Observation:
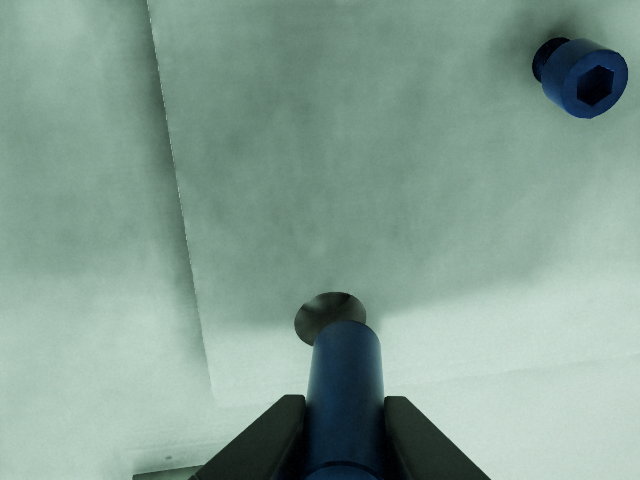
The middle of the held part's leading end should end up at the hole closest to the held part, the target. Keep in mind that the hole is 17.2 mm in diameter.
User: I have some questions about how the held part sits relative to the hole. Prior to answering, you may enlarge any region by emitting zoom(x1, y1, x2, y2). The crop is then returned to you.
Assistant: zoom(170, 120, 510, 460)
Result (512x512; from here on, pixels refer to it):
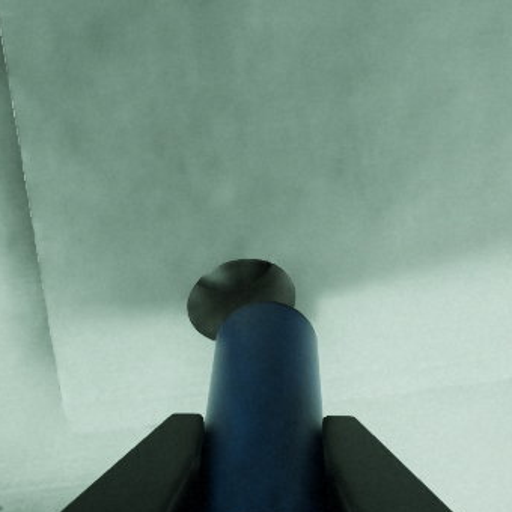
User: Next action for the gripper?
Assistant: Tilt the held part's tail end 9 deg to the right and 16 deg away from the viewer, pivoting on its leading end. Move the held part 2 mm to the left and 5 mm toward the viewer. Then push it straight in.
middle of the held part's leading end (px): (266, 345)
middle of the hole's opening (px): (241, 303)
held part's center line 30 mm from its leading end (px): (262, 464)
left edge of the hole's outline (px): (188, 317)
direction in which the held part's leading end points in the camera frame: [0.06, -0.33, 0.94]
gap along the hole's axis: 5 mm
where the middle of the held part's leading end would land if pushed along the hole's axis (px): (260, 324)
